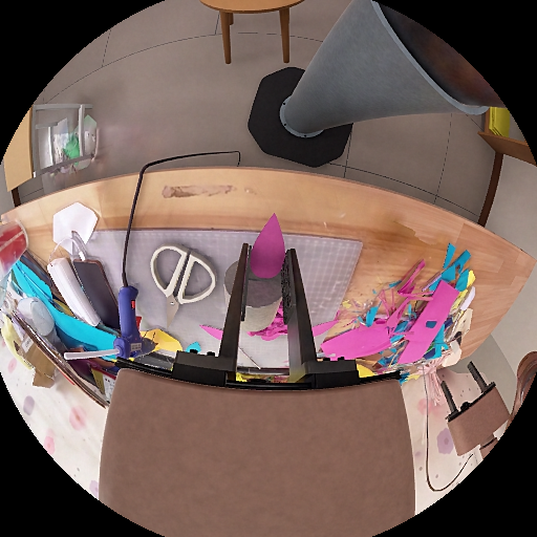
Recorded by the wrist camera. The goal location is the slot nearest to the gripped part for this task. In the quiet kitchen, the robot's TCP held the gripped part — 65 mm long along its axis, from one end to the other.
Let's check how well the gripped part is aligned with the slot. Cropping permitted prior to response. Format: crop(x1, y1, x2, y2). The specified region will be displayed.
crop(210, 180, 320, 290)
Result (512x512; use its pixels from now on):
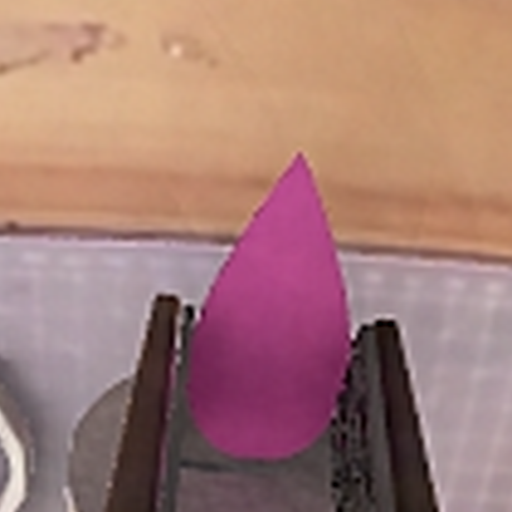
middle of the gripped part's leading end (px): [254, 456]
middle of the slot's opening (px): [211, 466]
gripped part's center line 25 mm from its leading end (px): [269, 360]
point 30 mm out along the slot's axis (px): [226, 355]
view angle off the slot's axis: 36°
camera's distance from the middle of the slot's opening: 16.9 cm
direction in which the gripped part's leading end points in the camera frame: [-0.11, 0.65, 0.75]
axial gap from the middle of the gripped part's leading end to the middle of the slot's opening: 2.6 mm
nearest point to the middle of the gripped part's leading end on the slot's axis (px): [212, 458]
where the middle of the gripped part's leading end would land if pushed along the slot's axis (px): [252, 465]

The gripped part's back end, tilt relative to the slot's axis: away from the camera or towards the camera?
away

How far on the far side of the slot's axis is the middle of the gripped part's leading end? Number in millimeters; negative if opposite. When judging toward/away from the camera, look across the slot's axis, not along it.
1.9

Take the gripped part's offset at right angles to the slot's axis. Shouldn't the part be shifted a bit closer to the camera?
Yes
